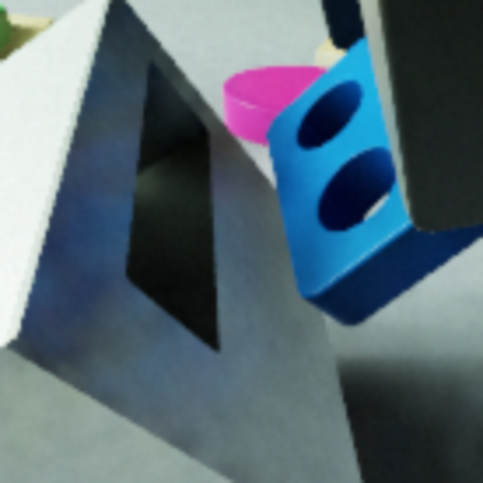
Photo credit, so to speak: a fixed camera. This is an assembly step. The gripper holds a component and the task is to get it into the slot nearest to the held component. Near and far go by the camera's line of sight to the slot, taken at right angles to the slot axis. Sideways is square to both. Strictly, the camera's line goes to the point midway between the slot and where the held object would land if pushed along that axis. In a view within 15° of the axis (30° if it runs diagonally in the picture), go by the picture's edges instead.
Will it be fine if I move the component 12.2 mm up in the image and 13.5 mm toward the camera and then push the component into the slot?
Not yet. Tilt the component's tail end 9.0° down in the image and 5.0° away from the camera, pivoting on its leading end. Then make that move, and push it straight in.
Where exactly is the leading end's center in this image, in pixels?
[297, 218]
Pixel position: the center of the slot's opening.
[178, 181]
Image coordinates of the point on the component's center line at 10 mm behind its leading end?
[348, 176]
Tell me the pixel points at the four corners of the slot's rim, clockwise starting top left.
[149, 57], [208, 128], [219, 355], [124, 278]
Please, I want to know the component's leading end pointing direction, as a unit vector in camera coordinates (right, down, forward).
[-0.77, 0.55, 0.32]
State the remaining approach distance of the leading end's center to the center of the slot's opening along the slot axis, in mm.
7.6 mm
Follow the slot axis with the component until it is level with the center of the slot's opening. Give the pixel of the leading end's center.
[255, 242]
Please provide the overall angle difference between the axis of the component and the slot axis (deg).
10.3
